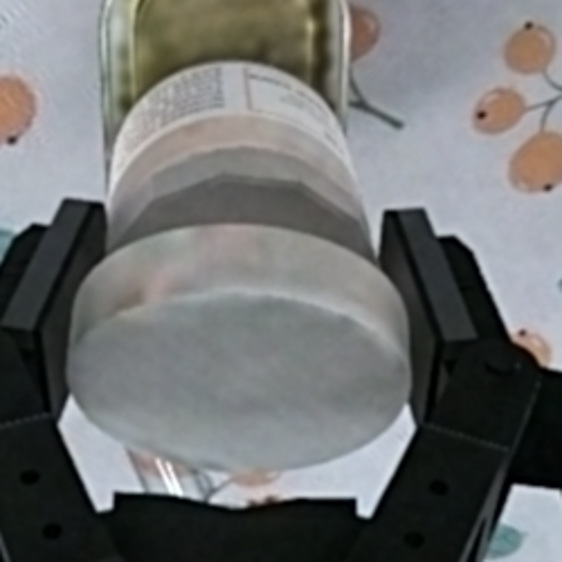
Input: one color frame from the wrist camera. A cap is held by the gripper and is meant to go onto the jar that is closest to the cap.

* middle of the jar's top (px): (241, 298)
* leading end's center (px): (240, 330)
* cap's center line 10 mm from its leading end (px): (238, 381)
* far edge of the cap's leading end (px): (253, 415)
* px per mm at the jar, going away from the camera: 4.8
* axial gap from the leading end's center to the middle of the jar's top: 9.8 mm
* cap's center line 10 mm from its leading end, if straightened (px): (243, 367)
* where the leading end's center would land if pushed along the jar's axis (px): (237, 297)
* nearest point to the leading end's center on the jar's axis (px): (244, 331)
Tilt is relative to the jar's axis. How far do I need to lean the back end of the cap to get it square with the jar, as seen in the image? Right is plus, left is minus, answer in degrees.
5.6°
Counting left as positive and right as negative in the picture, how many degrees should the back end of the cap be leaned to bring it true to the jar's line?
-5.6°
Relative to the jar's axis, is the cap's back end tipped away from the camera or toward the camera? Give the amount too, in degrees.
18.8° away
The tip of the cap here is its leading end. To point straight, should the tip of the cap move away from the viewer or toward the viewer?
away
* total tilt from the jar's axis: 19.6°
